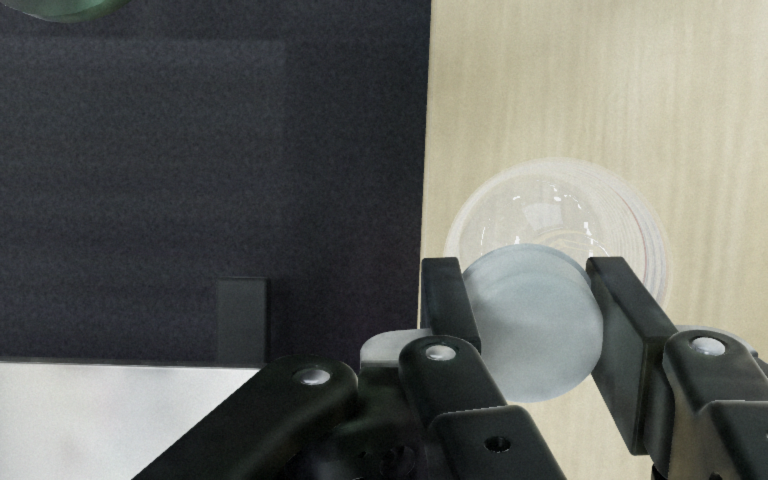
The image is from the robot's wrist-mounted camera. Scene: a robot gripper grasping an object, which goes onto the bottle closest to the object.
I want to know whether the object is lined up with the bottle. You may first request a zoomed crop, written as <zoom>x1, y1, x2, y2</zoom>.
<zoom>360, 150, 690, 480</zoom>
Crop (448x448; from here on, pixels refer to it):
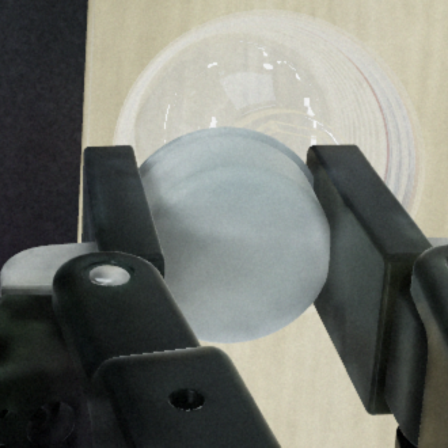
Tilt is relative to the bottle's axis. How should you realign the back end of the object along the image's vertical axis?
Tilt it up
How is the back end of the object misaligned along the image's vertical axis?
Tilted down
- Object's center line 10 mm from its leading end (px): (231, 253)
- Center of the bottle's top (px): (286, 188)
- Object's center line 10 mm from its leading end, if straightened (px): (221, 229)
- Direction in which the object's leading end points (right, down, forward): [-0.02, -0.37, 0.93]
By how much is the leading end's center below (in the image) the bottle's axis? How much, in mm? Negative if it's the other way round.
1.8
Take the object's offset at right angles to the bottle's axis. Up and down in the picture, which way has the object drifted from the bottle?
Down
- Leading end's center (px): (219, 220)
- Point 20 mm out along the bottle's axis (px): (299, 201)
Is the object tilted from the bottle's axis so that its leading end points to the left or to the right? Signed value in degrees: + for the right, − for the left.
-8
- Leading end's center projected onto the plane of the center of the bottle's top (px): (212, 197)
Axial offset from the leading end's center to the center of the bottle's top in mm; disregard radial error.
Can't tell exactly when looking along the axis: roughly 14 to 35 mm. A side view would help.
